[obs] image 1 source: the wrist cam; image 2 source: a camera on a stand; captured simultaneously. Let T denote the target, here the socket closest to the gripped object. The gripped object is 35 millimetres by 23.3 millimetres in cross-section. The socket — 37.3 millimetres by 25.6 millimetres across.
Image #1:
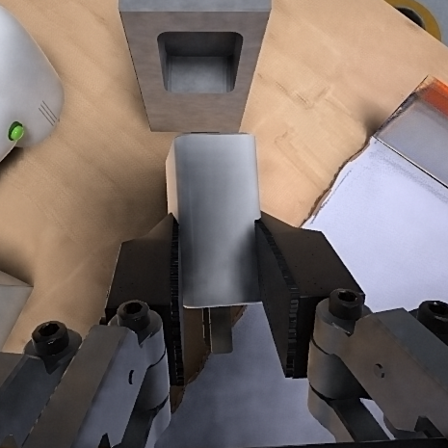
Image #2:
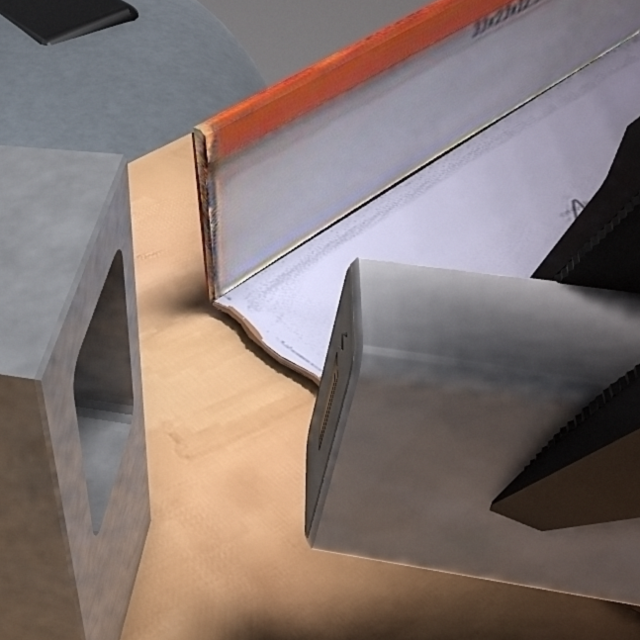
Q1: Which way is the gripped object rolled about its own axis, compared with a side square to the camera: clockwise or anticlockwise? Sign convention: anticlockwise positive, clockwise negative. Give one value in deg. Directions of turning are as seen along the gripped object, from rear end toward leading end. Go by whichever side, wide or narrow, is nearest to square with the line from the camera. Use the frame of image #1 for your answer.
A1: -11

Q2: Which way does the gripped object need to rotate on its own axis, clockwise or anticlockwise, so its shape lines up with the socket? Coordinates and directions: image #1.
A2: anticlockwise

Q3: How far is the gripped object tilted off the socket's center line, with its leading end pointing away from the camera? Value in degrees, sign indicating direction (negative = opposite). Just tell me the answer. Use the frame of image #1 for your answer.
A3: -5

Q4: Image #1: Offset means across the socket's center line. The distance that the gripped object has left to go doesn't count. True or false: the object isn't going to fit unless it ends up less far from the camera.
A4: False

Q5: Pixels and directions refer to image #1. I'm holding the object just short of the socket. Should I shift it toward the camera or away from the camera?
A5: I should shift it away from the camera.

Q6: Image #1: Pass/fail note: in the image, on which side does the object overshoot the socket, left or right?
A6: Right

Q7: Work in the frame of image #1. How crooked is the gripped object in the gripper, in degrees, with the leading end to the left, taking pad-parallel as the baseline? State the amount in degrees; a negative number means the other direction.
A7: 0

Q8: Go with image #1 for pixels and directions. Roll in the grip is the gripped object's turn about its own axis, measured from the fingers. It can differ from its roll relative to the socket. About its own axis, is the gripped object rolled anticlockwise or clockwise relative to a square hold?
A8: clockwise
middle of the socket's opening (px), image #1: (199, 66)
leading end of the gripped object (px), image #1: (205, 148)
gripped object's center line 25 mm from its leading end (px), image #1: (210, 227)
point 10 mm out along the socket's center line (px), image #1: (199, 94)
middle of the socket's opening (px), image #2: (107, 397)
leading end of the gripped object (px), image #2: (325, 404)
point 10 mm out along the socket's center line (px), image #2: (178, 407)
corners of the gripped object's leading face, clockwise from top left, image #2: (350, 245), (354, 356), (301, 558), (304, 439)
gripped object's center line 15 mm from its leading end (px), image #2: (445, 422)
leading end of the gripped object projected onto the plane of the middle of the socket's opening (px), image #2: (110, 374)
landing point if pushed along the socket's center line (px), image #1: (206, 62)

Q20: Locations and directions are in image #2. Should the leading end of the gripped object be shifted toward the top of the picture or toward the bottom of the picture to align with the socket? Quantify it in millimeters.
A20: 3.3 mm down

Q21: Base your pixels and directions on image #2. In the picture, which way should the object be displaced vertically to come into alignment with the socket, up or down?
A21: Down
